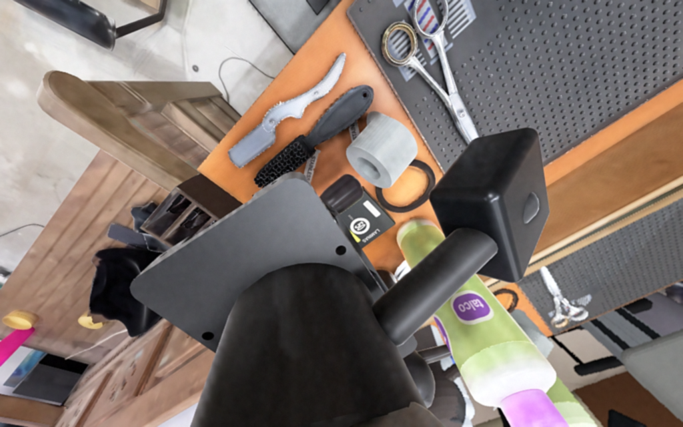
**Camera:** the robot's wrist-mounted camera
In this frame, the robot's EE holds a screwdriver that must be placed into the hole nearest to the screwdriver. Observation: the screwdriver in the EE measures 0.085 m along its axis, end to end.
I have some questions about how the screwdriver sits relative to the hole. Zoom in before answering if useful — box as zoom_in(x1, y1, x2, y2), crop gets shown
zoom_in(310, 130, 410, 230)
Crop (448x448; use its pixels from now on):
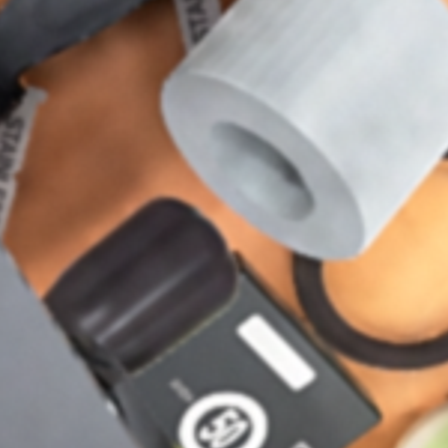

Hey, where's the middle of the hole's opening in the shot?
(259, 172)

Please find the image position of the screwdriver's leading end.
(209, 237)

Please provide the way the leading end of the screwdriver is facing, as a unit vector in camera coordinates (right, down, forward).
[0.76, -0.61, 0.21]

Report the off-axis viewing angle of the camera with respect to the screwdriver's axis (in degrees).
70 degrees

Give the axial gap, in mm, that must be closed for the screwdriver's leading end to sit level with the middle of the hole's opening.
16.5 mm

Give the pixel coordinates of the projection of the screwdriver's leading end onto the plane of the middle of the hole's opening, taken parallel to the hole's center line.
(263, 175)

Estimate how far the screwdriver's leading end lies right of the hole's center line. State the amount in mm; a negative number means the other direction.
+0.8

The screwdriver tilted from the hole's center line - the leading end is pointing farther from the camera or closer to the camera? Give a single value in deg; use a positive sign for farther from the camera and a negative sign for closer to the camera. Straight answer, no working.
+2

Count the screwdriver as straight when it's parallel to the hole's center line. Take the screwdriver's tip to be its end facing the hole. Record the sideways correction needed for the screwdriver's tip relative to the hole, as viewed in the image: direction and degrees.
Left, 11°

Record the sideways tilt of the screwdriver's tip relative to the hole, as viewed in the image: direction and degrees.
Right, 11°

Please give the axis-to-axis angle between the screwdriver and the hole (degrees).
11 degrees
